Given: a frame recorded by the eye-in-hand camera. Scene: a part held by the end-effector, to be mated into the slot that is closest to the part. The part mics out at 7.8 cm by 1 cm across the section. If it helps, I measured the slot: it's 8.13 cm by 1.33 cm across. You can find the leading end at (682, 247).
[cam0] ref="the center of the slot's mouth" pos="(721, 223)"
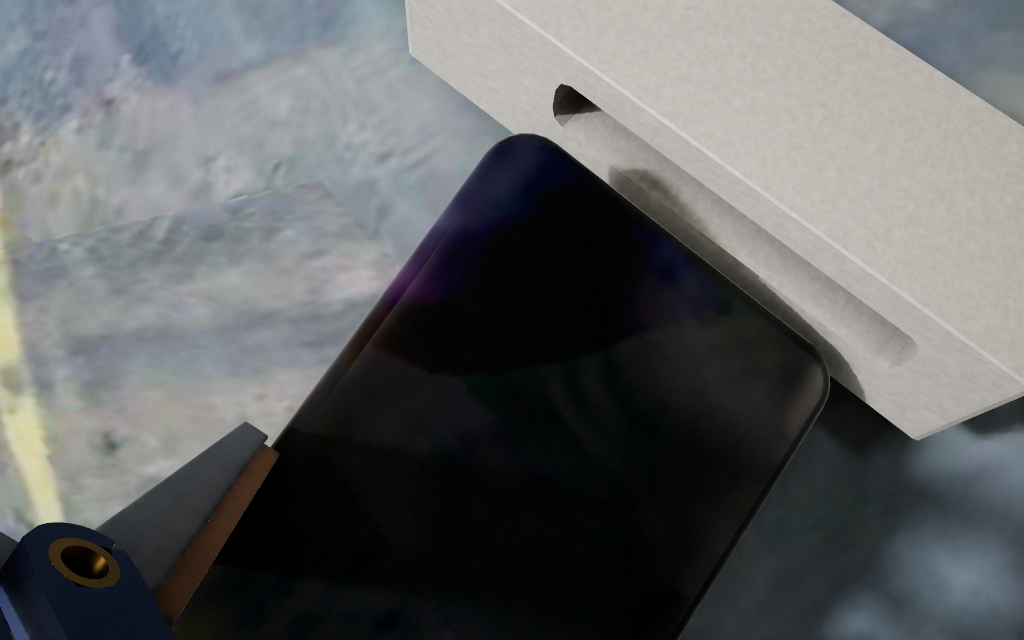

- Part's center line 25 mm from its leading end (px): (607, 358)
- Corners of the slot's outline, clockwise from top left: (557, 76), (927, 349), (888, 373), (550, 118)
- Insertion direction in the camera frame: [0.65, -0.69, 0.31]
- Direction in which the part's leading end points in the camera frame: [0.57, -0.81, 0.14]
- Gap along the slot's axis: 8.8 mm
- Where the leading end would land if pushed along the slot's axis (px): (710, 215)

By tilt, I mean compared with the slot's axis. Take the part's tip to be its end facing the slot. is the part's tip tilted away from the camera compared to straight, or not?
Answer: no

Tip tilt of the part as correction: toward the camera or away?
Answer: As correction, the tip should be tilted 11° away from the camera.

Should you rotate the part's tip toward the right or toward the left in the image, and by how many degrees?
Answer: Toward the right, 7°

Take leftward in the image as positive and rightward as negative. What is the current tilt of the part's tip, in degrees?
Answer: 7°

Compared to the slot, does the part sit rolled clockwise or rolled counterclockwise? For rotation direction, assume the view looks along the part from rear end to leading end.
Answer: Clockwise

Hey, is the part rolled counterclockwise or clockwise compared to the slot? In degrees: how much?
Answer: Clockwise, 19°

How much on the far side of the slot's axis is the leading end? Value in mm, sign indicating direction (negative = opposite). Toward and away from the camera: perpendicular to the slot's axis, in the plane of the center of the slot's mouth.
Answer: 0.4

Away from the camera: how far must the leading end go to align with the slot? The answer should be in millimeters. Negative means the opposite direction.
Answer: -0.4
